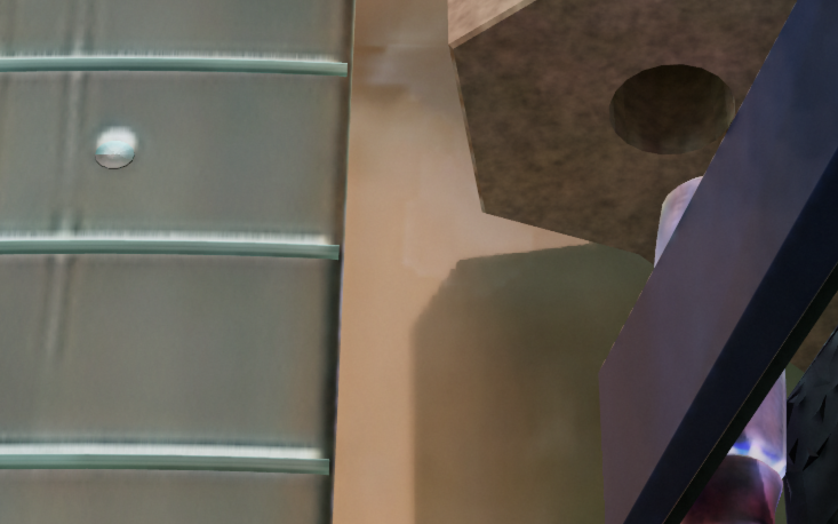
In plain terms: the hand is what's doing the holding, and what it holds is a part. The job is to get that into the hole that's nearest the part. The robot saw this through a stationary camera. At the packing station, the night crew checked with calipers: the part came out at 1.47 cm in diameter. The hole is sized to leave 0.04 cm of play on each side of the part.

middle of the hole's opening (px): (671, 110)
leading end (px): (713, 199)
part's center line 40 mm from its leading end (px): (724, 488)
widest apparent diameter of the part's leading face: 105 px
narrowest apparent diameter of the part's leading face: 61 px
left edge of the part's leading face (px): (661, 202)
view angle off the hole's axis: 45 degrees
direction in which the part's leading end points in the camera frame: [0.03, -0.82, 0.57]
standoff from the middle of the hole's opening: 1.86 cm
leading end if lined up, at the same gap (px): (681, 219)
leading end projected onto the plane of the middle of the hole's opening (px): (703, 90)

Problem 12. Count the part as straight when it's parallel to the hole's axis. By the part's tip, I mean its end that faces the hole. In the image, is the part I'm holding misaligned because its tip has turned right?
Yes

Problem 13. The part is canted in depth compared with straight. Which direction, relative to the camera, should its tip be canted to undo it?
Away from the camera

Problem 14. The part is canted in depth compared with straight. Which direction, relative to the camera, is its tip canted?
Toward the camera

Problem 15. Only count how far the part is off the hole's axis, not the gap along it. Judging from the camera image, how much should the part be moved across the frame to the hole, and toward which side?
4.1 mm toward the left

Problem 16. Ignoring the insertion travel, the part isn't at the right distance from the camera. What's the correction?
Move it farther from the camera.

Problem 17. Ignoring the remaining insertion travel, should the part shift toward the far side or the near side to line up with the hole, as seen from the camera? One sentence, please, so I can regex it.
It should shift toward the far side.
